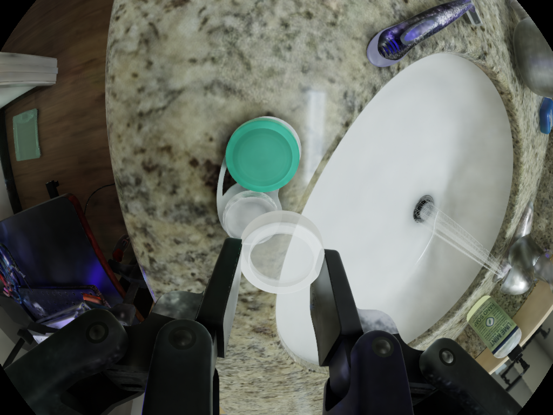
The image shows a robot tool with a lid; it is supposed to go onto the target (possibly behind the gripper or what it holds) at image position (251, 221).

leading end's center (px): (281, 249)
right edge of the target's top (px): (279, 216)
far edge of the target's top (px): (256, 245)
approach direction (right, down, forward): [-0.15, -0.41, 0.90]
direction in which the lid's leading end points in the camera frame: [0.00, -0.32, 0.95]
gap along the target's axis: 24 mm
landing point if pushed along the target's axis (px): (272, 219)
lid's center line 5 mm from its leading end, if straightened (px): (283, 257)
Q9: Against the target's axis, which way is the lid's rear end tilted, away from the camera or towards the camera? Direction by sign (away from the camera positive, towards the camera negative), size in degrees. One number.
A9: -7
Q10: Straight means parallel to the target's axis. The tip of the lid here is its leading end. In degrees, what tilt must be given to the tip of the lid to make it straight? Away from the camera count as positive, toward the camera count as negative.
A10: -7°
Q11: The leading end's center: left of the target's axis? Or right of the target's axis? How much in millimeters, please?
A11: 10 mm right
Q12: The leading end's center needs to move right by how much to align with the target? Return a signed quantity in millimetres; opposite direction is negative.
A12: -10
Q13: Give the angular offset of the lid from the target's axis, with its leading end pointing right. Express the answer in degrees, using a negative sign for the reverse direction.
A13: 8
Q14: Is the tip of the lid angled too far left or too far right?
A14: Too far right
